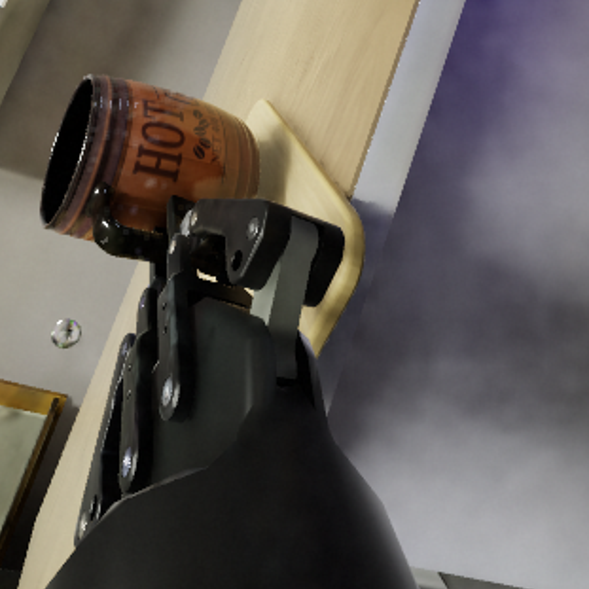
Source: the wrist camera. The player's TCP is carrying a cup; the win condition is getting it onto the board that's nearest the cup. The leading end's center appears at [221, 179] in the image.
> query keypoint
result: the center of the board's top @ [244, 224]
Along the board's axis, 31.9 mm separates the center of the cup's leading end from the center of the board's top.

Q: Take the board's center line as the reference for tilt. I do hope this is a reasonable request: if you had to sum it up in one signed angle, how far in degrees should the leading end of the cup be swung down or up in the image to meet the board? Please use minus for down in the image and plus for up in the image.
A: -6°
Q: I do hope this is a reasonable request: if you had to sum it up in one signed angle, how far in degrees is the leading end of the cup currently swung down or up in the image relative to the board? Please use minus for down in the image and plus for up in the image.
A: +6°
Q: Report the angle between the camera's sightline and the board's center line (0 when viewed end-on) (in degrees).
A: 71
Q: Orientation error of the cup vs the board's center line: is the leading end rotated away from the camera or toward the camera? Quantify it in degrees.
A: 20 degrees away
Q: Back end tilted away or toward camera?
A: toward
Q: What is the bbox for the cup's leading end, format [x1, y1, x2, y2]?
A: [188, 120, 261, 246]
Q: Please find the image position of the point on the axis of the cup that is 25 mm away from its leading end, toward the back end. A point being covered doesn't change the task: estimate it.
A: [190, 172]
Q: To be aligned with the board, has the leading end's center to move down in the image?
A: Yes
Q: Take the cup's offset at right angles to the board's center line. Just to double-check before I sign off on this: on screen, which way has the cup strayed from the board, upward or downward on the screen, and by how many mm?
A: Upward, 24 mm
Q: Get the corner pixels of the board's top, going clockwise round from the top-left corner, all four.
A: [258, 92], [364, 234], [213, 510], [199, 220]
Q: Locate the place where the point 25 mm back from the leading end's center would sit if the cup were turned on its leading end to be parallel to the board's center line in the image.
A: [187, 167]
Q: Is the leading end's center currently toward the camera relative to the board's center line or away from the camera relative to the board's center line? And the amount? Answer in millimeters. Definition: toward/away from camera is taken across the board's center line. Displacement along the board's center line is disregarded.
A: Can't tell exactly from this view: somewhere between 22 mm toward and 4 mm toward. A closer look or another angle would help.
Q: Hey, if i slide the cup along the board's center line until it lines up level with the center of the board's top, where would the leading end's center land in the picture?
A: [263, 194]
